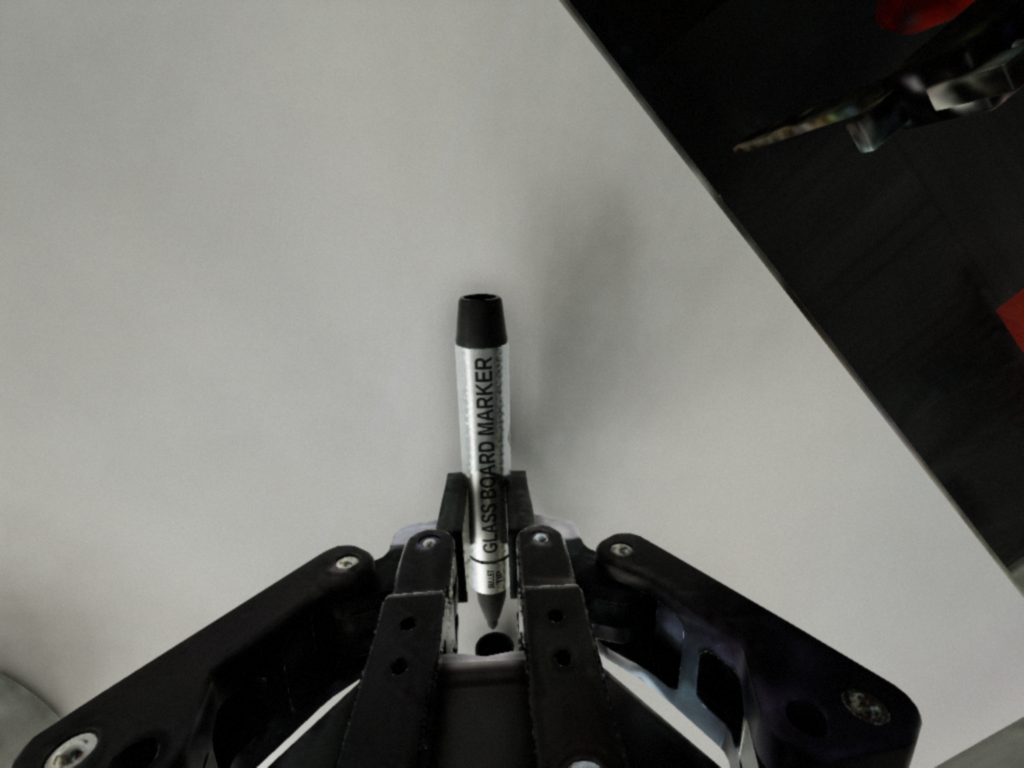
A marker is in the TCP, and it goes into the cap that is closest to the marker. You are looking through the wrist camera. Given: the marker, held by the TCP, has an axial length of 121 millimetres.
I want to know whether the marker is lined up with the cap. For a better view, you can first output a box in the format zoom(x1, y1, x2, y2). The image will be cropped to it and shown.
zoom(390, 550, 570, 730)
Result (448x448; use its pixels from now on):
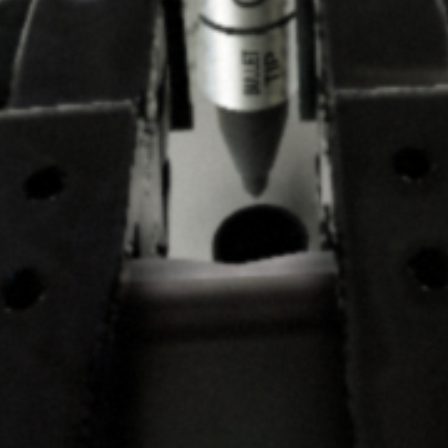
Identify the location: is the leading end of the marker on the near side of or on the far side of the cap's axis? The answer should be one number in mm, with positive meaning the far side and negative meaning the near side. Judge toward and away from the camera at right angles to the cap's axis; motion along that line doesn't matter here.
-8.2
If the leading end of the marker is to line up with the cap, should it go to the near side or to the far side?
far side
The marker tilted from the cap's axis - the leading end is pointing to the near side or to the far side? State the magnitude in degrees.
far side, 3 degrees
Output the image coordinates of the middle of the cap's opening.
[260, 243]
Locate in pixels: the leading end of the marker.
[255, 196]
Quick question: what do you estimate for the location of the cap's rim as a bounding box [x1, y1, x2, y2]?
[218, 209, 303, 280]
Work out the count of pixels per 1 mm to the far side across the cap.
5.3
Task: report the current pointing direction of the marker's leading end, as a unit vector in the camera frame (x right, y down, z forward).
[0.01, 0.94, 0.35]
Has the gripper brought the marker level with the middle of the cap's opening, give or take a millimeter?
no
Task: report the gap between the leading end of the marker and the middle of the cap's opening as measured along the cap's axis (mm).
17.7 mm
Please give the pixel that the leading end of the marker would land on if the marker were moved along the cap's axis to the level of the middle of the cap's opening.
[259, 289]
